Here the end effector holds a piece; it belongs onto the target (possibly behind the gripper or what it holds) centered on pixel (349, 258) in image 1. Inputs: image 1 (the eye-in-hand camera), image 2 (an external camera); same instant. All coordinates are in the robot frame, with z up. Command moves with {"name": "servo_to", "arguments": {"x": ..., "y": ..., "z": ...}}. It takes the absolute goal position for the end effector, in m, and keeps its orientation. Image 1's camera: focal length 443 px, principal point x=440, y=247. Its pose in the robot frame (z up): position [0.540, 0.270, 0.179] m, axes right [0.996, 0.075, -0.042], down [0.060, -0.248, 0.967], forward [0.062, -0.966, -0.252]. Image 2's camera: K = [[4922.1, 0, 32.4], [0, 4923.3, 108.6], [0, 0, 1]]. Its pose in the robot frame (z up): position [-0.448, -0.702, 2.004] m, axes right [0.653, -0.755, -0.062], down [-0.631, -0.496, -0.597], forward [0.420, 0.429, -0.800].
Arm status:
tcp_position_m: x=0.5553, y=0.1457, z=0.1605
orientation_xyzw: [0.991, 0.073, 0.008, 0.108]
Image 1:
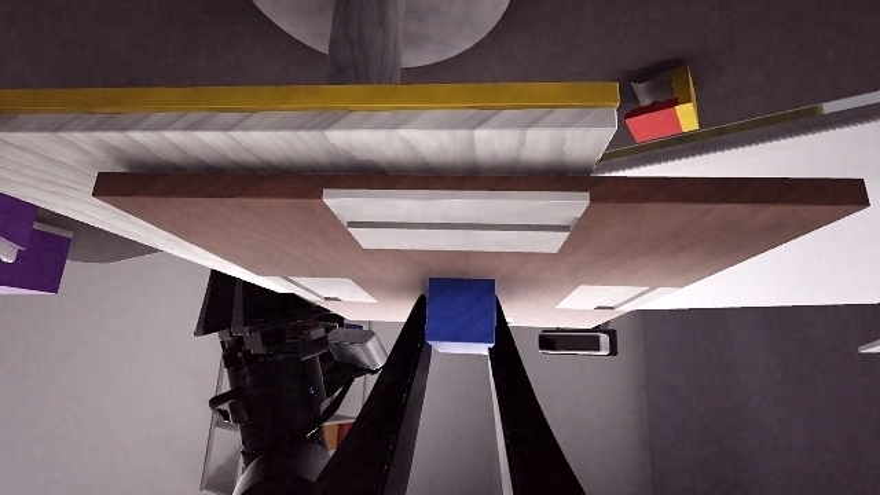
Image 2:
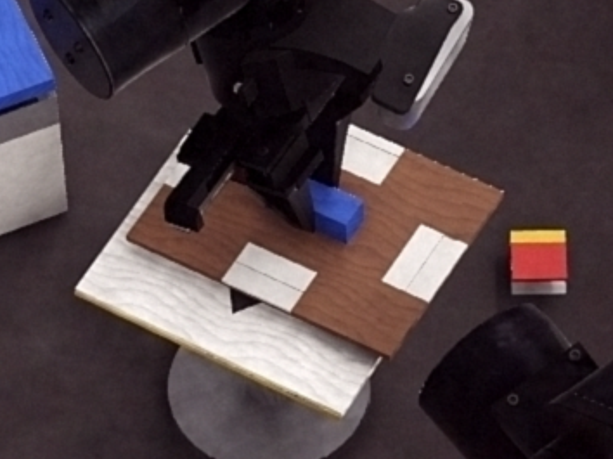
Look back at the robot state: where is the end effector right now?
x=0.5553, y=0.1457, z=0.1605

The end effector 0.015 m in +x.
{"name": "servo_to", "arguments": {"x": 0.5703, "y": 0.1457, "z": 0.1605}}
